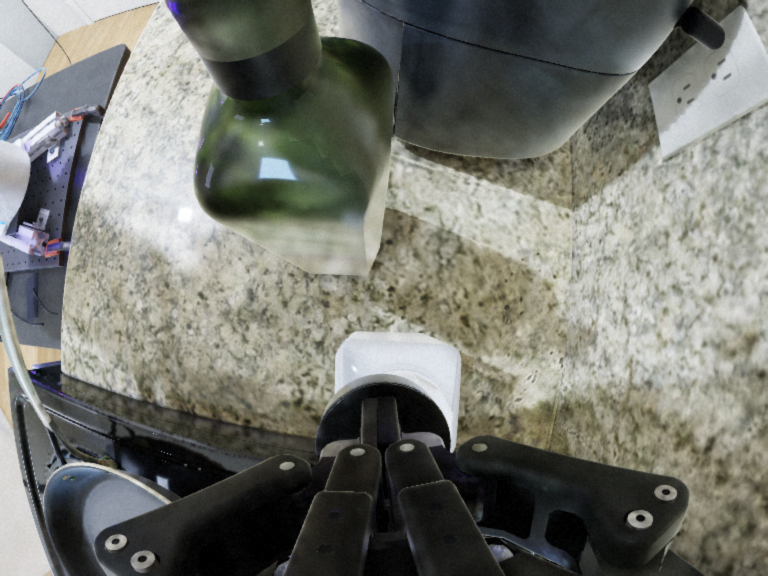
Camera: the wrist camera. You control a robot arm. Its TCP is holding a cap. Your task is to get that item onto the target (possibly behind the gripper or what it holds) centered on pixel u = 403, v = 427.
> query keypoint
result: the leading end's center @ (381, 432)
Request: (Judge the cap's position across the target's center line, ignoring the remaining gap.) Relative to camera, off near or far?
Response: Near

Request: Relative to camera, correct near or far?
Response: Far

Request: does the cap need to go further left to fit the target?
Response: no

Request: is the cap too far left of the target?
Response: yes

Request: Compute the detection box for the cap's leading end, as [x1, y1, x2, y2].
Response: [320, 373, 440, 484]

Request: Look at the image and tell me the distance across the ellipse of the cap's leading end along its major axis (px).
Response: 120 px

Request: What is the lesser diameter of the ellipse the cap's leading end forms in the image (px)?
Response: 110 px

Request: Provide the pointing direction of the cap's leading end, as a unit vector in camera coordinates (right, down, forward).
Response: [-0.06, 0.06, 1.00]

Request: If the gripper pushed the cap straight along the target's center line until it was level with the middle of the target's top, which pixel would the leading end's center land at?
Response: (380, 425)
